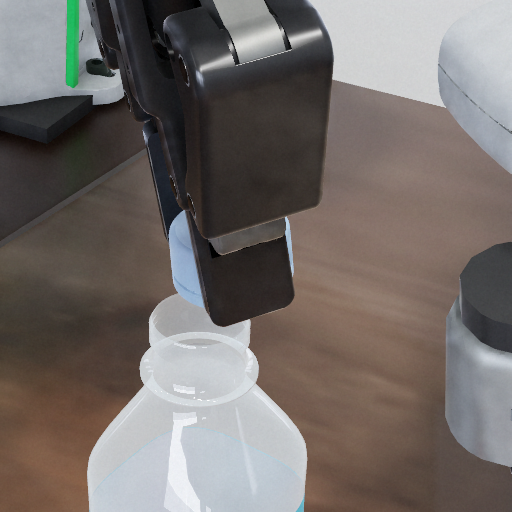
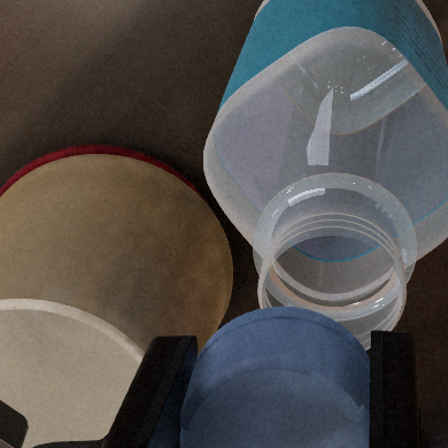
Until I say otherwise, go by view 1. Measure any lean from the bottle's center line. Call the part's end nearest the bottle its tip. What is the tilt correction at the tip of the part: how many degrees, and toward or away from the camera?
1.6° toward the camera

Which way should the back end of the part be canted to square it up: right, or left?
It should be canted right.

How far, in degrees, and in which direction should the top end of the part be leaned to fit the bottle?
5.6° to the right

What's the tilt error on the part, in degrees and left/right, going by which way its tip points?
5.6° right

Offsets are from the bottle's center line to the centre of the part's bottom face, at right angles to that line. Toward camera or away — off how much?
5 mm toward the camera.

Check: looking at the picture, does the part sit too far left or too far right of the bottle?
Too far right

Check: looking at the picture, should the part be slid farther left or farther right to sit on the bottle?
Farther left

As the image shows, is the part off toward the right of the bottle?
Yes
